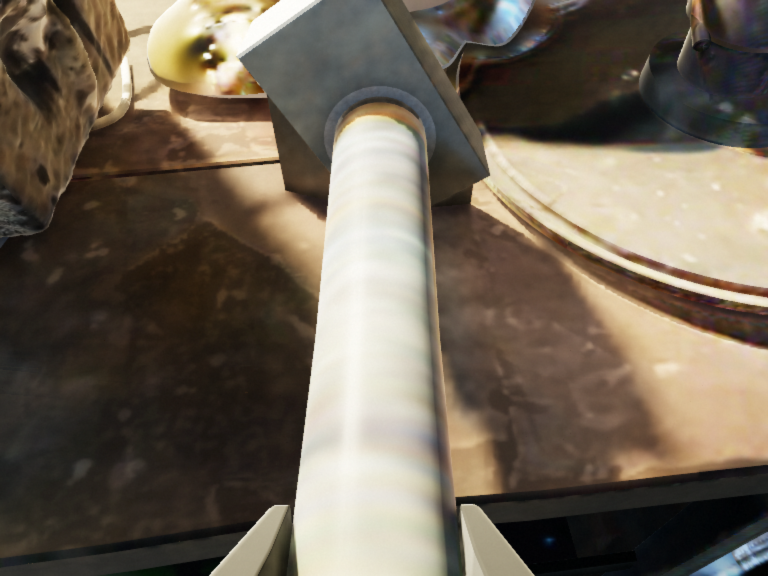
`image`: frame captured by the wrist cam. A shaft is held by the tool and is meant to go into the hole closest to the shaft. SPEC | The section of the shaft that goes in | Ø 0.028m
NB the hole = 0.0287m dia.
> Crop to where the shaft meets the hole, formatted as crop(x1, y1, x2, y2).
crop(140, 10, 520, 390)
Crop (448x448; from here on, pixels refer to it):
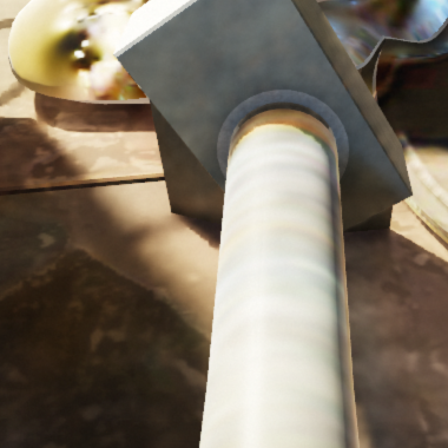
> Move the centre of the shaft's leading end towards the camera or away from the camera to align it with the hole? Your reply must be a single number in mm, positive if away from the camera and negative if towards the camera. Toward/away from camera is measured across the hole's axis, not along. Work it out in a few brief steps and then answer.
Leading end at (283, 156), hole at (282, 153)
Gap along the axis ≈ 5.9 mm
Pushed straight in, it lands at (283, 145)
Its miss has a component of 7.4 px towards the camera
Scale that way ≈ 3.41 px/mm
Offset = 7.4 / 3.41 = 2.2 mm
So: 2.2
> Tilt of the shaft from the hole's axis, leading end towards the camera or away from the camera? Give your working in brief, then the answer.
If it were straight, the shaft would be seen about 29° from end-on
It's seen about 32° from end-on
Its rear end leans 32 - 29 = 3° away from the camera, so its leading end points towards the camera
So: towards
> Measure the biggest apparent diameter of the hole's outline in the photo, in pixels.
108
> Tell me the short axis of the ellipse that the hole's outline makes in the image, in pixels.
97
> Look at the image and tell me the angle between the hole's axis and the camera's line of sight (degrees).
28
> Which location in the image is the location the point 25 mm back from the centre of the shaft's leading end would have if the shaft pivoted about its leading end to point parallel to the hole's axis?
(282, 209)
